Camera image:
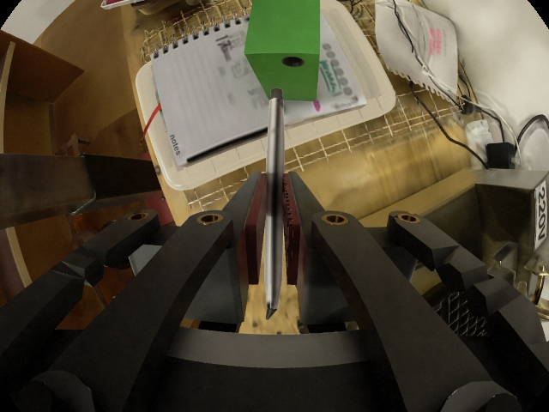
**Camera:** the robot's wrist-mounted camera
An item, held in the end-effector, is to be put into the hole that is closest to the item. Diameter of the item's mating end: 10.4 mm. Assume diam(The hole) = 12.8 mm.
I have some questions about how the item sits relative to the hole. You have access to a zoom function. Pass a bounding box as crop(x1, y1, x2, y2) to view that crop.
crop(210, 20, 340, 150)
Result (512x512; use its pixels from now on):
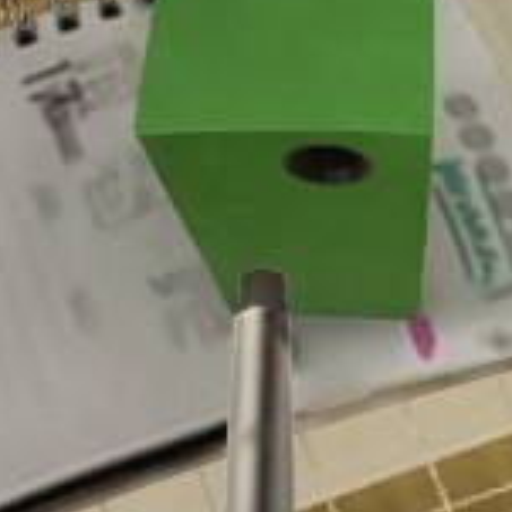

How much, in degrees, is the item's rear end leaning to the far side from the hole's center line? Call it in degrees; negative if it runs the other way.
-3.9

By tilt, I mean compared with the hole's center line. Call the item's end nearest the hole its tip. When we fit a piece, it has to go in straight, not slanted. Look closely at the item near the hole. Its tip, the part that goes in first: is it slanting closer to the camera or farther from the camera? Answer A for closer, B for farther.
B

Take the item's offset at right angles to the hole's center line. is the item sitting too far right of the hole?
no

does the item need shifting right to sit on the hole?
yes

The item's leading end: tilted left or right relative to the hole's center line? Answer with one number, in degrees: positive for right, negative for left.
-3.4

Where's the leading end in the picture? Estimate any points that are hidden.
x=263, y=276

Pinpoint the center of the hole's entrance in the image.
x=327, y=165

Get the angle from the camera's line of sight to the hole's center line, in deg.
60.1

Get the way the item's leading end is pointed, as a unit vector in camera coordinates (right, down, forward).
[0.02, -1.00, -0.06]

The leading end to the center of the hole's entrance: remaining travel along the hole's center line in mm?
24.1 mm

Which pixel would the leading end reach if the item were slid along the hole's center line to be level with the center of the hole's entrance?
x=274, y=149

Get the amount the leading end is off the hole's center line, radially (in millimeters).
9.9
